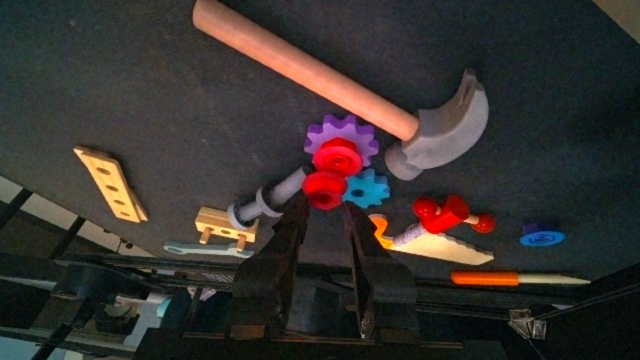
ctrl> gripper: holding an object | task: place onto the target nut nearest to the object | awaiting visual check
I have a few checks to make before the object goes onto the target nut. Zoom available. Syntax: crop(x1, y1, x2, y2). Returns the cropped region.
crop(270, 90, 390, 210)
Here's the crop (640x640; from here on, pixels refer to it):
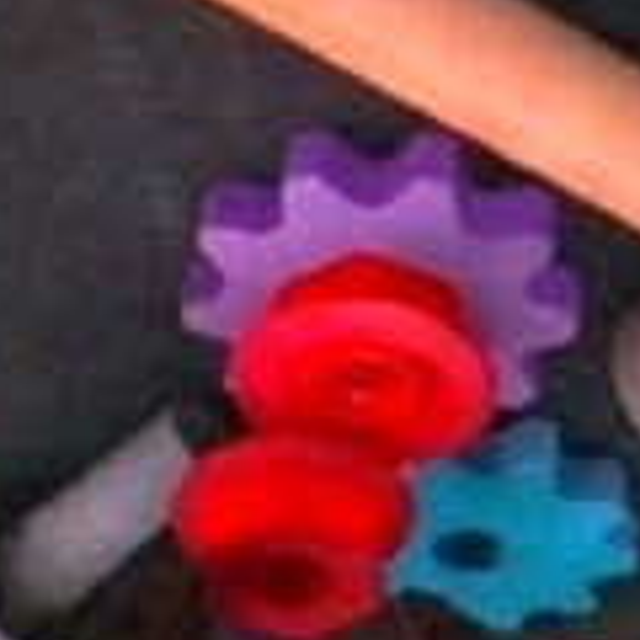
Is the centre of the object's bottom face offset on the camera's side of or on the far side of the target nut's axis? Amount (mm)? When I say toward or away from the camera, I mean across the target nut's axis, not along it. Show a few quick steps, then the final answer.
Leading end at x=293, y=511, target nut at x=362, y=394
Gap along the axis ≈ 4.5 mm
Pushed straight on, it lands at x=296, y=485
Its miss has a component of 97.5 px away from the camera
Scale that way ≈ 4.34 px/mm
Offset = 97.5 / 4.34 = 22.5 mm
=> 22.5 mm to the far side
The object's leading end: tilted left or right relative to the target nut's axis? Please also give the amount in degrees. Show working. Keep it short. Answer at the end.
Leading end at x=293, y=511
10 mm back along its center line: x=292, y=568
If it were straight, that would be at x=284, y=571
The difference has a component of 7.5 px right
At about 7.3 px/mm, that's 7.5 / 7.3 = 1.0 mm
Its back end leans asin(1.0 / 10) = 6° that way, so its leading end points left
=> 6° left
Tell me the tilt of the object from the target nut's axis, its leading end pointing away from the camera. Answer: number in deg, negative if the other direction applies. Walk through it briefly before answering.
If it were straight, the object would be seen about 57° from end-on
It's seen about 51° from end-on
Its back end leans 57 - 51 = 6° towards the camera, so its leading end points away from the camera
=> 6
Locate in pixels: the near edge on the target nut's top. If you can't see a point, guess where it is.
x=375, y=304
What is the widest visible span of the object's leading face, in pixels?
244
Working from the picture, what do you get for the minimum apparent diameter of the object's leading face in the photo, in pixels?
154
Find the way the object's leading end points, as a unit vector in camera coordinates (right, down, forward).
[0.02, -0.76, 0.65]
